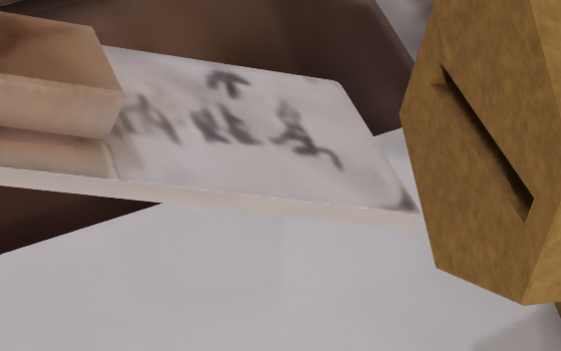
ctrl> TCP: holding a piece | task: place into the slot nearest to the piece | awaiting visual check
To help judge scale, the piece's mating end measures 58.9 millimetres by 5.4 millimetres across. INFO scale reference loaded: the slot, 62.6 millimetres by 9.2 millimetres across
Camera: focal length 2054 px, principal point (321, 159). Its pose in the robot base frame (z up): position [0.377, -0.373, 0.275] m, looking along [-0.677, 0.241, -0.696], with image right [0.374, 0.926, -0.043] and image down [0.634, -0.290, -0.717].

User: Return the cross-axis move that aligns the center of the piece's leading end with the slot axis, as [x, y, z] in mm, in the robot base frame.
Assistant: [-1.6, 0.3, 1.1]
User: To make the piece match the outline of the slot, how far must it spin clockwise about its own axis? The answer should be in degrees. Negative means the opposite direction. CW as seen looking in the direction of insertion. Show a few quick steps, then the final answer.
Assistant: Across its leading end, its midline runs from (371, 161) to (380, 145)
Matched to the slot, that would run from (371, 161) to (380, 146)
So it's rolled about 1° counterclockwise
=> 1
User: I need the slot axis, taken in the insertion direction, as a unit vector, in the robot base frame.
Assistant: [0.00, 0.96, -0.29]
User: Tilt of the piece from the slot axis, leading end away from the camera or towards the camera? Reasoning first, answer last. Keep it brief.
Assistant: If it were straight, the piece would be seen about 63° from end-on
It's seen about 56° from end-on
Its tail end leans 63 - 56 = 7° towards the camera, so its leading end points away from the camera
=> Away
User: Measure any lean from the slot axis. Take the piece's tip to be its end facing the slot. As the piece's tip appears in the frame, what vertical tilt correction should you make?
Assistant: Tip tilted up
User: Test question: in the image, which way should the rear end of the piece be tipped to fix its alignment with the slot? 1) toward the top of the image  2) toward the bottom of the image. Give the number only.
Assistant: 2
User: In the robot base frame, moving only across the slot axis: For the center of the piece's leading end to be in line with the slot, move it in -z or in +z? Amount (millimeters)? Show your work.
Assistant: Move down in the image ≈ -1.9 mm, along [0.66, -0.22, -0.72]
Move away from the camera ≈ 0.5 mm, along [-0.75, -0.19, -0.63]
z: -1.9 × -0.72 + 0.5 × -0.63 = 1.1 mm
=> +z, 1.1 mm
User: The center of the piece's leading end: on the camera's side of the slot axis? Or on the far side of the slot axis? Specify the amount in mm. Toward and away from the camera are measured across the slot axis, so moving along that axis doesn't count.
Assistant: Camera's side, 0.5 mm
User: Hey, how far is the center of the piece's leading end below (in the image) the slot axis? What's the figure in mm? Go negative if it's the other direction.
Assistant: 1.9
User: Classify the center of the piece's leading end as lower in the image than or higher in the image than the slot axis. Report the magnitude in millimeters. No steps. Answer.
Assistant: Lower, 1.9 mm
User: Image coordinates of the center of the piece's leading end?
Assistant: (376, 153)
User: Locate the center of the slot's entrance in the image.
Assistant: (479, 138)
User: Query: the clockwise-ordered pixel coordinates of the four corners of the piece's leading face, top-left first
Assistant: (341, 82), (422, 214), (413, 230), (333, 97)
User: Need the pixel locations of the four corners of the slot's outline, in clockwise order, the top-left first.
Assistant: (438, 58), (534, 198), (524, 223), (429, 83)
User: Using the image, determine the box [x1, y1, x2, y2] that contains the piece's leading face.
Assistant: [333, 82, 422, 230]
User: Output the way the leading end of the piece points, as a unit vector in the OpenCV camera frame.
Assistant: [0.83, 0.11, 0.54]
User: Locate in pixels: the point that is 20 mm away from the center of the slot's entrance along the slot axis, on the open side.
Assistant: (417, 143)
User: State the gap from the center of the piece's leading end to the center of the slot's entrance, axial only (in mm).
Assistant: 33.2 mm
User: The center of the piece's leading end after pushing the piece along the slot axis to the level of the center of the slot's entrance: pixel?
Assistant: (481, 145)
